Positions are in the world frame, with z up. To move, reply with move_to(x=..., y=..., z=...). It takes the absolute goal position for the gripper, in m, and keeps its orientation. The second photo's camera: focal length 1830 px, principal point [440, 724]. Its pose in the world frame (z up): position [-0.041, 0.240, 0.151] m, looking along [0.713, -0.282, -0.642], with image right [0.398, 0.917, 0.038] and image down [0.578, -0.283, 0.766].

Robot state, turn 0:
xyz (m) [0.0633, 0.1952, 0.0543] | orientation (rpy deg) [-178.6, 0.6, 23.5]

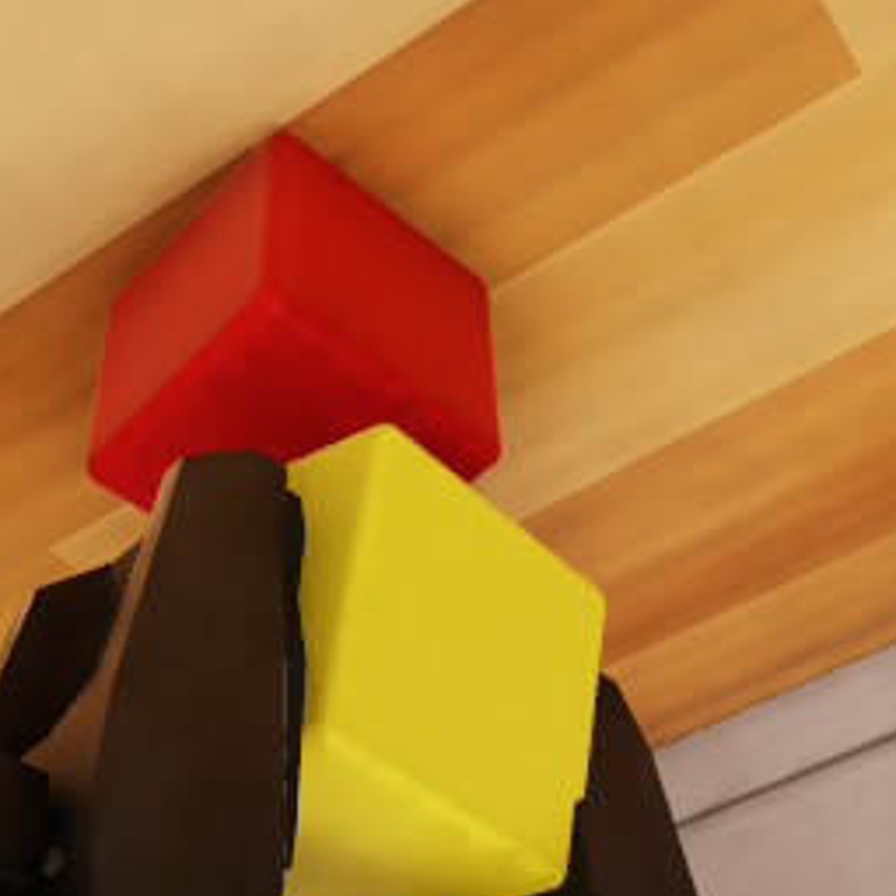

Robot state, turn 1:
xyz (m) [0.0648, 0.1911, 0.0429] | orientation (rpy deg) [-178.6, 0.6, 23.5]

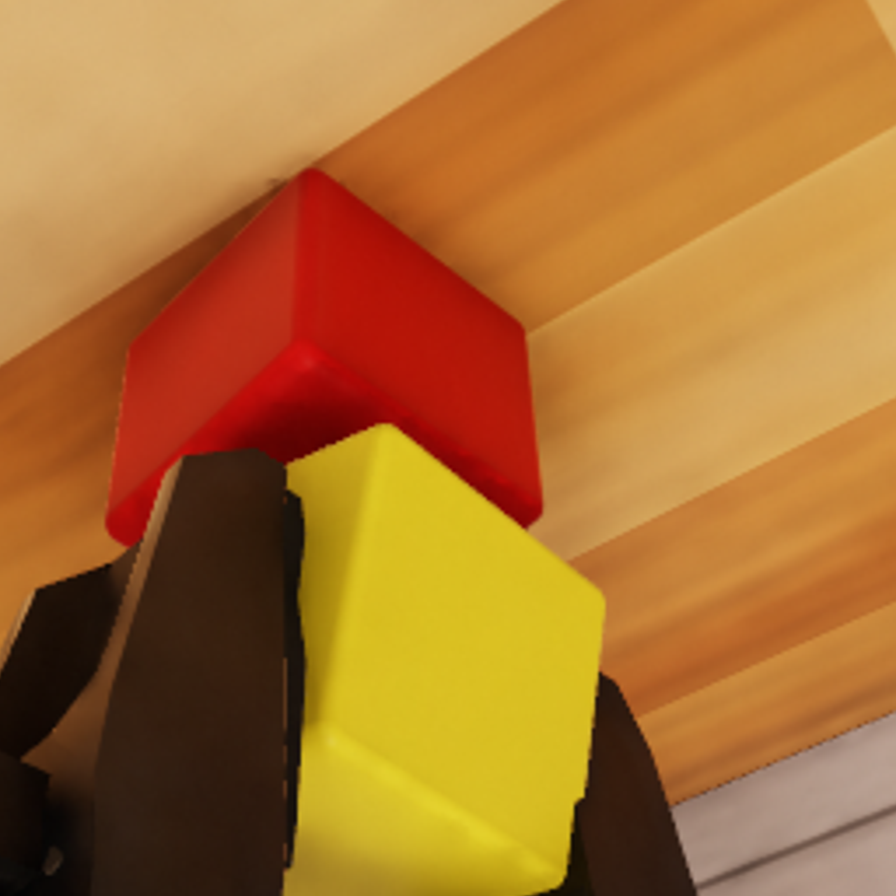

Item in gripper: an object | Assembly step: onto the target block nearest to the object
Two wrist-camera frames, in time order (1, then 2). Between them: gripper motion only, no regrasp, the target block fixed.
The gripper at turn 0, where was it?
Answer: [0.0633, 0.1952, 0.0543]

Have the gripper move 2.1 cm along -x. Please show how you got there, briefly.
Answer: Now at [0.0648, 0.1911, 0.0429]
Move by [-0.0210, 0.0000, 0.0000]
x: 0.0648 - 0.0210 = 0.0438
y: 0.1911 + 0.0000 = 0.1911
z: 0.0429 + 0.0000 = 0.0429
=> move_to(x=0.0438, y=0.1911, z=0.0429)

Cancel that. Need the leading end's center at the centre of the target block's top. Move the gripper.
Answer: move_to(x=0.0651, y=0.1856, z=0.0368)
